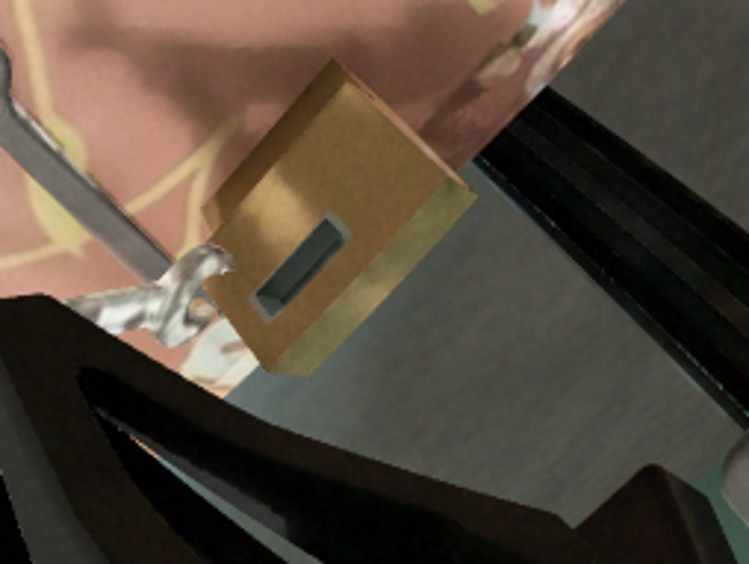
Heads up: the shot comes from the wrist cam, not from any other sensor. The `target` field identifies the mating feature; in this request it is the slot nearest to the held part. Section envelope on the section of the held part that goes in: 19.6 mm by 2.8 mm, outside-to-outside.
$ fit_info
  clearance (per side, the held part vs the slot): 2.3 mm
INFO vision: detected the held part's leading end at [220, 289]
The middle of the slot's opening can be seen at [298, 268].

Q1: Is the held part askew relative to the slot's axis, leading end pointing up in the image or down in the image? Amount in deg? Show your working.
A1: Leading end at [220, 289]
30 mm back along its center line: [117, 311]
If it were straight, that would be at [110, 261]
The difference has a component of 45.0 px down in the image
At about 6.39 px/mm, that's 45.0 / 6.39 = 7.0 mm
Its tail end leans asin(7.0 / 30) = 13° that way, so its leading end points up in the image
Answer: 13° up

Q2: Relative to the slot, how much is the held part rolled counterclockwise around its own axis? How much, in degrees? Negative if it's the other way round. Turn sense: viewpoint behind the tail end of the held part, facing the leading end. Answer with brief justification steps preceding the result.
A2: Across its leading end, its midline runs from [207, 320] to [233, 256]
Matched to the slot, that would run from [200, 314] to [241, 263]
So it's rolled about 17° counterclockwise
Answer: 17

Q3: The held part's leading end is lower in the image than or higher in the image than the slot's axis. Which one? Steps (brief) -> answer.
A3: Leading end at [220, 289], slot at [298, 268]
Gap along the axis ≈ 31.8 mm
Pushed straight in, it lands at [304, 308]
Its miss has a component of 37.3 px down in the image
Scale that way ≈ 4.61 px/mm
Offset = 37.3 / 4.61 = 8.1 mm
Answer: lower

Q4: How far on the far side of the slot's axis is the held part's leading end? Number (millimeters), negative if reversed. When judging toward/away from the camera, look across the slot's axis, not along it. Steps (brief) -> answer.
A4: Leading end at [220, 289], slot at [298, 268]
Gap along the axis ≈ 31.8 mm
Pushed straight in, it lands at [304, 308]
Its miss has a component of 16.3 px closer to the camera
Scale that way ≈ 3.99 px/mm
Offset = 16.3 / 3.99 = 4.1 mm
Answer: -4.1

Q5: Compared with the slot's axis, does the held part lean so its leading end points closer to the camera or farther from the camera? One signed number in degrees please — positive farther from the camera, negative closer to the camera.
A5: 6
